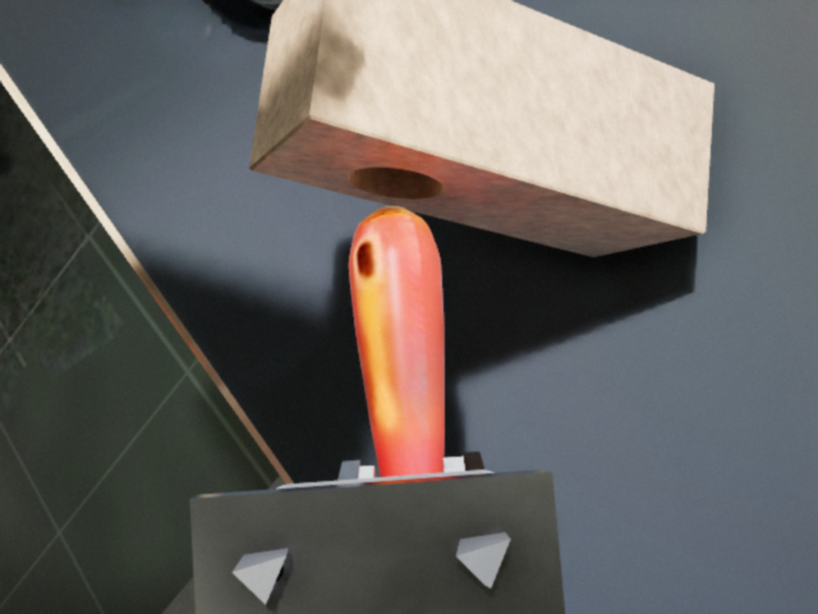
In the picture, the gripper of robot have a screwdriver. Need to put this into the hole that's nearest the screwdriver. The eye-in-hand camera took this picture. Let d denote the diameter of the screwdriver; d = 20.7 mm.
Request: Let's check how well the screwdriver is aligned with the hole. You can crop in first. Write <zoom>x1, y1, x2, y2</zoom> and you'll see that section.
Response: <zoom>170, 100, 570, 500</zoom>
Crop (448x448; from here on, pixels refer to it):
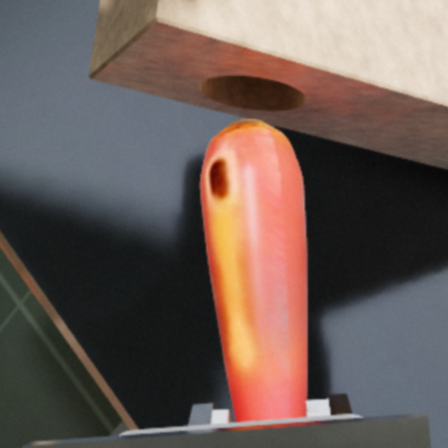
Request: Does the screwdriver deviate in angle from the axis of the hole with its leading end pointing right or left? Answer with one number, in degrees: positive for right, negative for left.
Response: -11
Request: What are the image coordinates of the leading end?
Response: (246, 126)
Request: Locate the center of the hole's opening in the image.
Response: (252, 94)
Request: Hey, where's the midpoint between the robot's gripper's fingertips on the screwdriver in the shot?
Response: (272, 430)
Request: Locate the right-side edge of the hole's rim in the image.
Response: (306, 101)
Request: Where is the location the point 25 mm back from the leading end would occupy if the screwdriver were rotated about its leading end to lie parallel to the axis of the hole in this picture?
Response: (232, 246)
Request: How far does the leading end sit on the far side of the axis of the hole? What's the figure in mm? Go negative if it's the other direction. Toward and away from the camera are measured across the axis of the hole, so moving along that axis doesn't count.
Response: +0.7
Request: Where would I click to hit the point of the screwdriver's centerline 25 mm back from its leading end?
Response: (256, 243)
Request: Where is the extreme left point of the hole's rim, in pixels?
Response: (198, 87)
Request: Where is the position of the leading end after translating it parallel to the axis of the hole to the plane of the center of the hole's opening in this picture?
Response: (250, 95)
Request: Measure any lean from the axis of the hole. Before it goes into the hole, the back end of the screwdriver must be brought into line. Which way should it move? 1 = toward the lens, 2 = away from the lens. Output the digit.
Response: 2
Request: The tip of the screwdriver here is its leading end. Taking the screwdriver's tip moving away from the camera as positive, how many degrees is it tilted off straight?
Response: 8°
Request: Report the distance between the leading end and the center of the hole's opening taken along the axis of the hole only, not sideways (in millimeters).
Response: 6.7
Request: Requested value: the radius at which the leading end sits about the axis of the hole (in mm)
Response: 0.8
